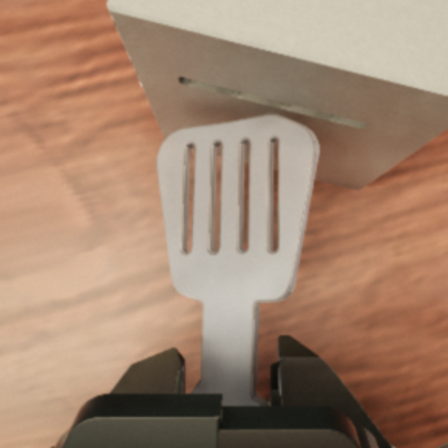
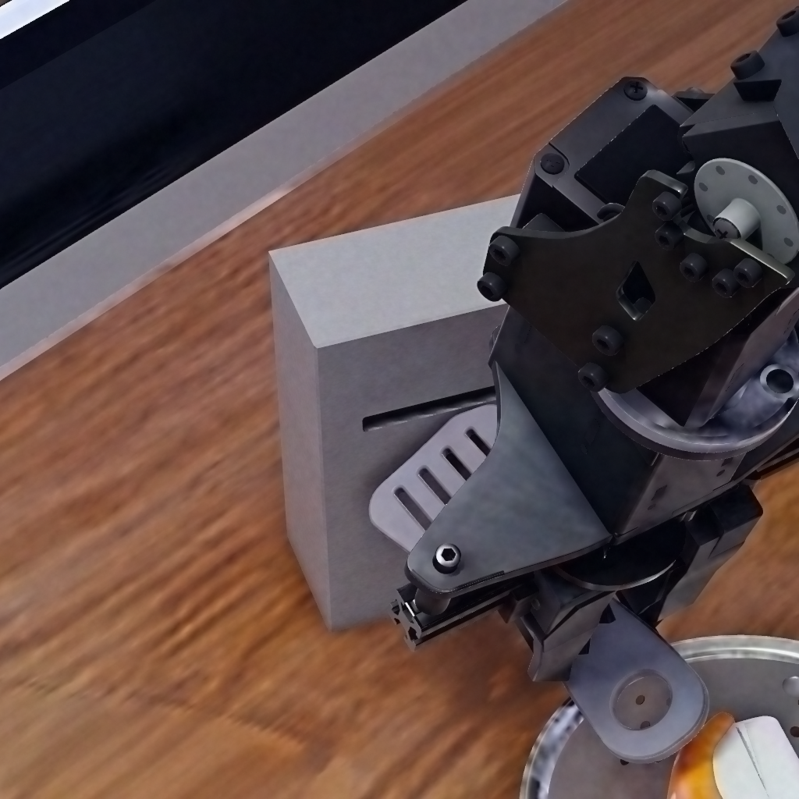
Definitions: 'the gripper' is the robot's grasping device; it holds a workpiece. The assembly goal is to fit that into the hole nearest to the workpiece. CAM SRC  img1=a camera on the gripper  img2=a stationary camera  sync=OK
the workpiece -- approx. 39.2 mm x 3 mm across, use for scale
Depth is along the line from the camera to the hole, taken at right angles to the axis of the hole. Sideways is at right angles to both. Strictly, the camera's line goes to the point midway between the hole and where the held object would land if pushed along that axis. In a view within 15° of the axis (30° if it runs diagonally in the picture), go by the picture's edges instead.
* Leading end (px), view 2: [421, 447]
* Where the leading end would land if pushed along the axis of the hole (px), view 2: [417, 439]
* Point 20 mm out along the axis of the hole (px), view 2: [479, 462]
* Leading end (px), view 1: [234, 118]
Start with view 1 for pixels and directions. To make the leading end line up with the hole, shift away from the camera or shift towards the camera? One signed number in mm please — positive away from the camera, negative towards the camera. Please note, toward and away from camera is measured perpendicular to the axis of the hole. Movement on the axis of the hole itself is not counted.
-9
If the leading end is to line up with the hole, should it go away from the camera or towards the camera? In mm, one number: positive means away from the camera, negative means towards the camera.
-9
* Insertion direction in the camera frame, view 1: [0.23, -0.96, 0.15]
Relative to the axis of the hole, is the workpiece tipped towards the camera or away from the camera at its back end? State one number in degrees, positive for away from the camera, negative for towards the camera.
0
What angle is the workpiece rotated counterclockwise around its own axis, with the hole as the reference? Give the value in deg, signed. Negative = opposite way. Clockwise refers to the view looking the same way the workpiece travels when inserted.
26
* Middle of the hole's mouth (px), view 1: [272, 103]
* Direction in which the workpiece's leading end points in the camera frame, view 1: [0.02, -0.99, 0.13]
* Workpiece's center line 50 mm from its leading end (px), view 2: [544, 587]
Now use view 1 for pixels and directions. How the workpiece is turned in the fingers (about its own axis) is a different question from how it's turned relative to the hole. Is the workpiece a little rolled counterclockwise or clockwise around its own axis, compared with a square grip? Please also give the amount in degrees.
Counterclockwise, 25°
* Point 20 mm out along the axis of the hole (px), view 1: [250, 194]
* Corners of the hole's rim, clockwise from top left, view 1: [177, 76], [368, 123], [363, 129], [179, 83]
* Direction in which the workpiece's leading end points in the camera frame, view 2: [-0.52, -0.58, 0.62]
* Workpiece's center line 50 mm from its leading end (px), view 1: [228, 346]
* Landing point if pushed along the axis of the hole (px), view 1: [237, 106]
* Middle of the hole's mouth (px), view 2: [448, 404]
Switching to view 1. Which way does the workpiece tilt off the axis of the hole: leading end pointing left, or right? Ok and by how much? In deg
Left, 12°
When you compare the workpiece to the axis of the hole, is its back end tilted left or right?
Right
